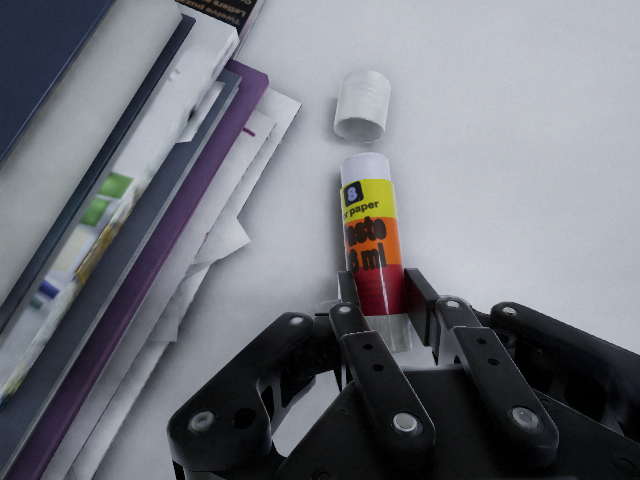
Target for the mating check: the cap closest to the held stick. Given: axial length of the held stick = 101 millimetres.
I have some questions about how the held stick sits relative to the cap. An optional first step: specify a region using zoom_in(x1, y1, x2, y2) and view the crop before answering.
zoom_in(180, 90, 470, 380)
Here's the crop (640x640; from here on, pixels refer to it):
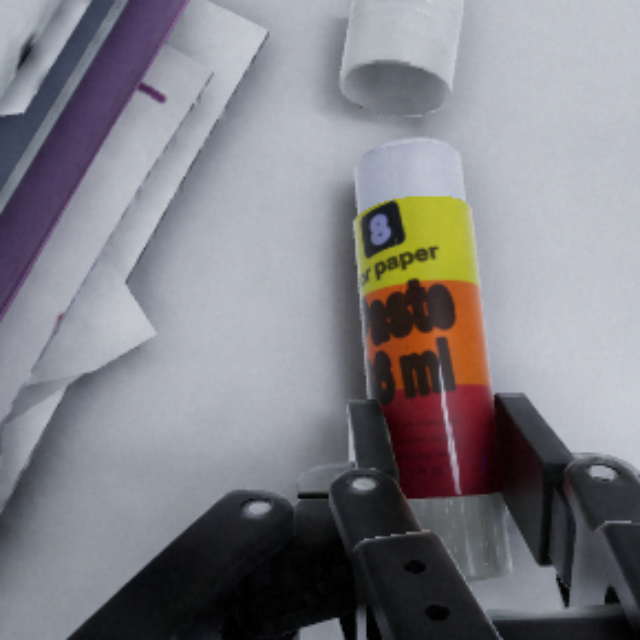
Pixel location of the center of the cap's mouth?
[394, 90]
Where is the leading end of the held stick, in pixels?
[406, 158]
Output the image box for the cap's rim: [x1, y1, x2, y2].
[342, 62, 446, 115]
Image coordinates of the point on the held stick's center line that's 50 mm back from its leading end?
[425, 351]
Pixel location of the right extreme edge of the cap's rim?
[446, 97]
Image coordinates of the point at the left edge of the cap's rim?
[342, 84]
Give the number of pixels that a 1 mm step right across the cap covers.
3.9
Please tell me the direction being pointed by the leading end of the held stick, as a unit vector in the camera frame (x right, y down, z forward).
[-0.06, -0.98, 0.20]
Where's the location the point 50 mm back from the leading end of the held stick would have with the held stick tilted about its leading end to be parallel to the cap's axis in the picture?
[377, 350]
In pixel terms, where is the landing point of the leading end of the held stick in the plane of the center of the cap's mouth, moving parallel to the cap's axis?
[415, 93]
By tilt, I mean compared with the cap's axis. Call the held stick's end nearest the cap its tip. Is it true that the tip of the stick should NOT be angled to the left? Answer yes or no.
yes
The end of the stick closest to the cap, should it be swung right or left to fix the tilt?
It should be swung right.
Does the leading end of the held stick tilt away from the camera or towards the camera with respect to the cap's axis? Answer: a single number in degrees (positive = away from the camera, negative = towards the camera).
1
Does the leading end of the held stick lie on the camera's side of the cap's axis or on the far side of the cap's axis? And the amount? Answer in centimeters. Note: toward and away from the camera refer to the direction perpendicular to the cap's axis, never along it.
0.0 cm
